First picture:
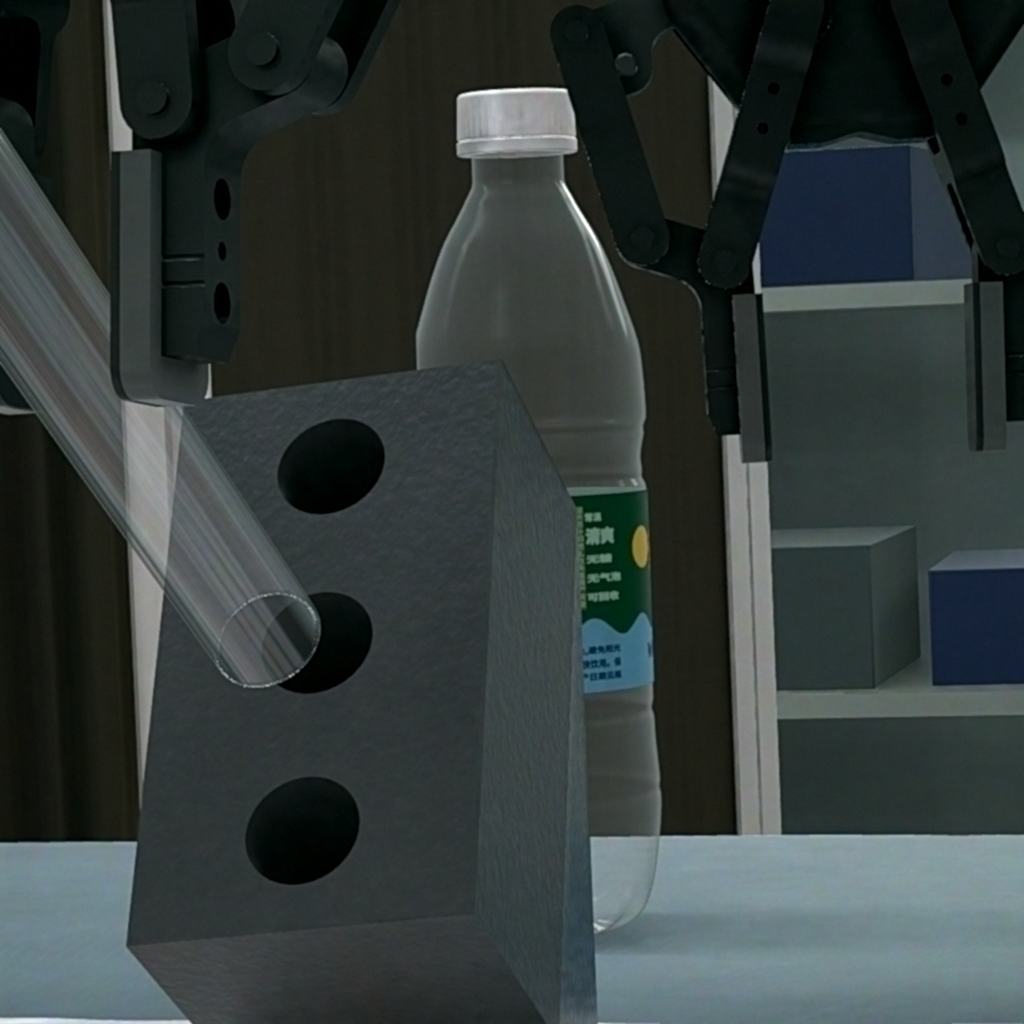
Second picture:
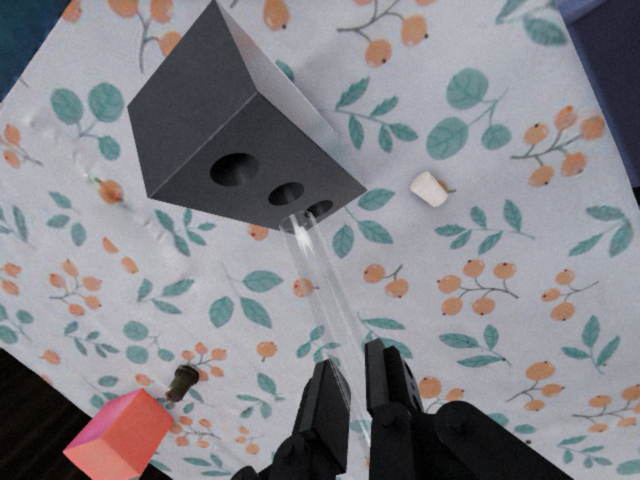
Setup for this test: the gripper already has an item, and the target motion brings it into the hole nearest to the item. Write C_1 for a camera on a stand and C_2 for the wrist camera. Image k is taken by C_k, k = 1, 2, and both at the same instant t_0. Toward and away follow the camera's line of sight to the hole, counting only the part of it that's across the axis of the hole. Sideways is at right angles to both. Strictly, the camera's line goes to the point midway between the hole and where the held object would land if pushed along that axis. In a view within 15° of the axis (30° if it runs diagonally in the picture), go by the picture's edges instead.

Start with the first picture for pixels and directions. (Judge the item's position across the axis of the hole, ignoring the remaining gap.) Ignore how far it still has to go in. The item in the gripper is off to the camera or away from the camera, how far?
To the camera, 3 mm.

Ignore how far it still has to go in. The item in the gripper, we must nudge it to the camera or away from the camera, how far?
Away from the camera, 3 mm.

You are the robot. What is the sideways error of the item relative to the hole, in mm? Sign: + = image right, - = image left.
-7 mm

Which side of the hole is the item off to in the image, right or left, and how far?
Left, 7 mm
